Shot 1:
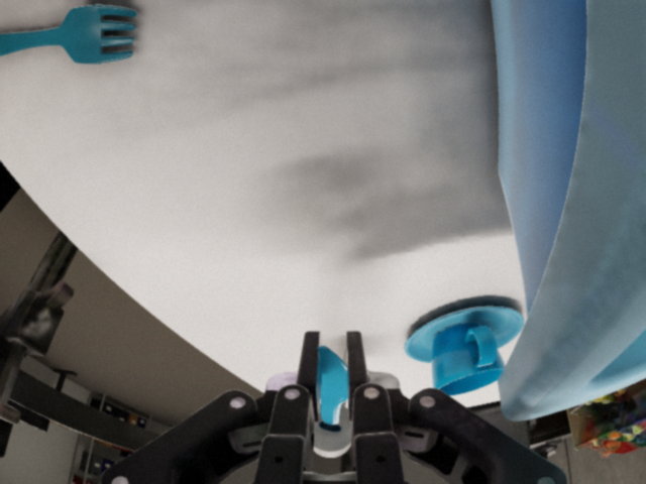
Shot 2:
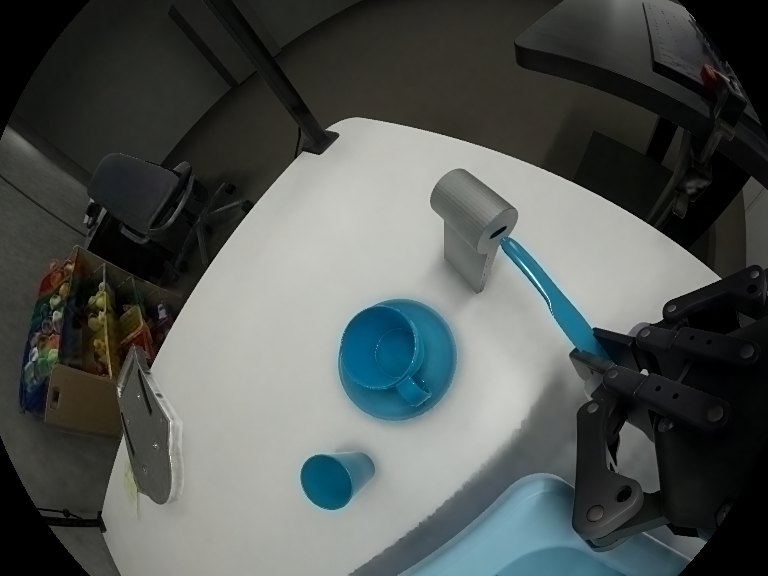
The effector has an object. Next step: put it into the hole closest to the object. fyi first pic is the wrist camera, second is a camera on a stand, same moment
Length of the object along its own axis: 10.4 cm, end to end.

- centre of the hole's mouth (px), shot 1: (330, 426)
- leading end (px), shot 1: (330, 423)
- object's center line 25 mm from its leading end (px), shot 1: (330, 411)
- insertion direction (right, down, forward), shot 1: [0.03, 0.68, 0.74]
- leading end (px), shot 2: (502, 238)
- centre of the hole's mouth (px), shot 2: (498, 232)
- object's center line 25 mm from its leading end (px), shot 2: (530, 268)
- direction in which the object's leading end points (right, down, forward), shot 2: [-0.53, -0.75, 0.40]
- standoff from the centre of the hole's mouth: 4 mm
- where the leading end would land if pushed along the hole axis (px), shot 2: (498, 234)
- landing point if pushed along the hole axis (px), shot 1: (330, 424)

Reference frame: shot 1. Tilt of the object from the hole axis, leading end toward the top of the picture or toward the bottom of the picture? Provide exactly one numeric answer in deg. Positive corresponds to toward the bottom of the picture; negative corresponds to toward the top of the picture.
6

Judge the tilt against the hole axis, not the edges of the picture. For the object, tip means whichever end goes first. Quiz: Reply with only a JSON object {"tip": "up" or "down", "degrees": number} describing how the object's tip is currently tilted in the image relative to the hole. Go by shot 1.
{"tip": "down", "degrees": 6}

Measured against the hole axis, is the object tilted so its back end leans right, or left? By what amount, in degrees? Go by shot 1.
1° right

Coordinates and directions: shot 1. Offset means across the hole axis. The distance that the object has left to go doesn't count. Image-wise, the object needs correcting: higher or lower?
Lower

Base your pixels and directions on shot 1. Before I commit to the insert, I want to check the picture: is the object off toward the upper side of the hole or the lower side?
It's off toward the upper side in the picture.

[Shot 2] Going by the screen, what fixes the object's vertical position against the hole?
Bring it higher
